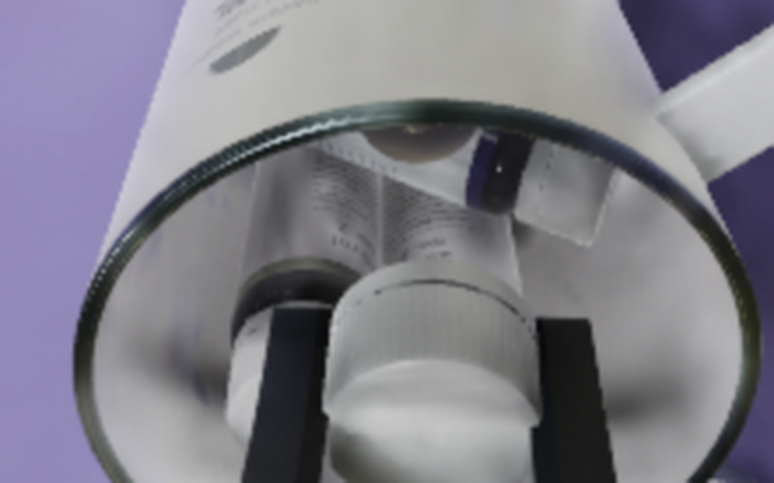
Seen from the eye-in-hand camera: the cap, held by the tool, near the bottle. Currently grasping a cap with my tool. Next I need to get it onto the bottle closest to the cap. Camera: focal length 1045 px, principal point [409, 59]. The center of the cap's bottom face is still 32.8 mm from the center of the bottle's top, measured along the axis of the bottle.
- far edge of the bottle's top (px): [423, 163]
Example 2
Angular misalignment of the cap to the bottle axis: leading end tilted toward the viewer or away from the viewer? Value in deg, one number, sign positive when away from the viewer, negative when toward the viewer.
0
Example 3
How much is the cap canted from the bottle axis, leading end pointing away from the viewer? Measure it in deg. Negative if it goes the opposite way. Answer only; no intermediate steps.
0
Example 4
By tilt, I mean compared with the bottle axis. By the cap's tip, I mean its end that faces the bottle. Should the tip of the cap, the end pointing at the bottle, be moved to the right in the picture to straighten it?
No
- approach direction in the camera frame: [-0.04, -0.49, 0.87]
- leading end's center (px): [432, 337]
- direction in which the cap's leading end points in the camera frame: [0.03, -0.50, 0.87]
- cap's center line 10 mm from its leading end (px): [431, 412]
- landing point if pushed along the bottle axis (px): [418, 157]
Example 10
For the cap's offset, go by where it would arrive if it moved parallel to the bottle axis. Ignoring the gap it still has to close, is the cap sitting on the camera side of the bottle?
No
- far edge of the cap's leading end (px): [438, 409]
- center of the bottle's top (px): [419, 112]
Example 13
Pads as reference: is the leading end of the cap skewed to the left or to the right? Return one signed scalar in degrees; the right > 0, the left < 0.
0
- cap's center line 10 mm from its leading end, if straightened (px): [438, 412]
